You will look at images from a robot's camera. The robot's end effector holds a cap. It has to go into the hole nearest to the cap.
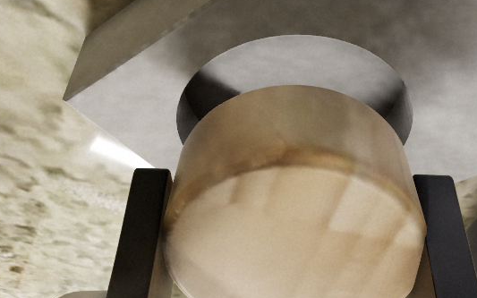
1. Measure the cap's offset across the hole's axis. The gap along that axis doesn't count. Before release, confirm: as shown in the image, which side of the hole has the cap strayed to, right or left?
Left
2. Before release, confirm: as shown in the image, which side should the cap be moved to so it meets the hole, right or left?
Right
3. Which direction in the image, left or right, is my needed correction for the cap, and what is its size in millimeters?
Right, 1 mm
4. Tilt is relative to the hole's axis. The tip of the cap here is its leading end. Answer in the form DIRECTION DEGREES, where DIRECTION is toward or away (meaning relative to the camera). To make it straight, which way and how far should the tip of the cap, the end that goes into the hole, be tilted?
toward 11.7
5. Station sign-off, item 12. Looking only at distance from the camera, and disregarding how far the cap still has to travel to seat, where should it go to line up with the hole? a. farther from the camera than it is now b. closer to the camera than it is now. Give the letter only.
b
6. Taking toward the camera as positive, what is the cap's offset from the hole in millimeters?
-2 mm
